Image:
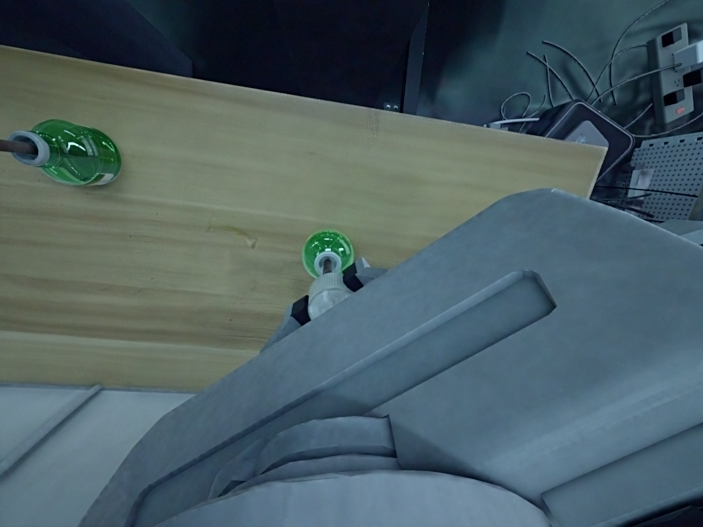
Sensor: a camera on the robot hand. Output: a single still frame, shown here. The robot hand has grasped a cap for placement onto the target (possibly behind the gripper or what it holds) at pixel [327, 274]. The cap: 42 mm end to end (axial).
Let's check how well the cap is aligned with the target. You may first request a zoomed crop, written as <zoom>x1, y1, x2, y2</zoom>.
<zoom>290, 260, 390, 360</zoom>
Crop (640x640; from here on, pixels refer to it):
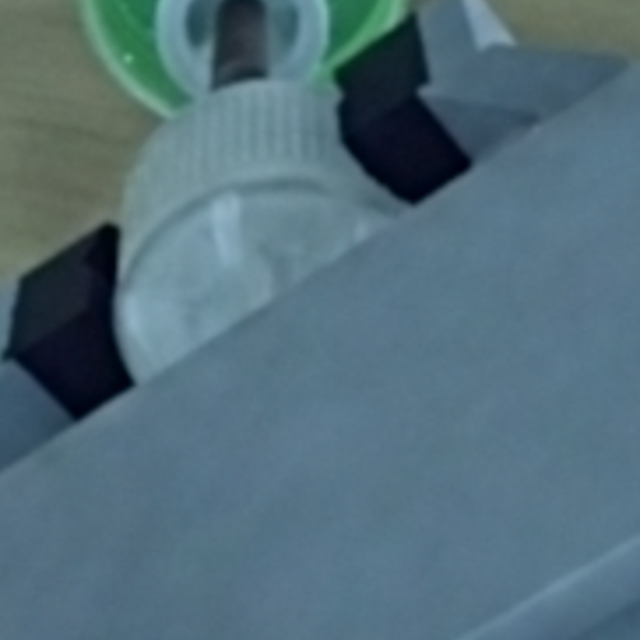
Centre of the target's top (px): [240, 93]
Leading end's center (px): [276, 213]
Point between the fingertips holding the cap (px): [269, 185]
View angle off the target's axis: 18°
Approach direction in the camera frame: [-0.08, -0.27, 0.96]
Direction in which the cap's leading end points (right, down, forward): [-0.08, -0.42, 0.91]
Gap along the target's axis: 2.7 cm
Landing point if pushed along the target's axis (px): [274, 118]
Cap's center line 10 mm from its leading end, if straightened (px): [278, 255]
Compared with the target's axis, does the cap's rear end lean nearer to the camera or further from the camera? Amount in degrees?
9° further
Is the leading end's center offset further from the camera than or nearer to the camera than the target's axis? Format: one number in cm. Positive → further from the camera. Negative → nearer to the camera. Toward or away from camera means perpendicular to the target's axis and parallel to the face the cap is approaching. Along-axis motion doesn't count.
+0.3
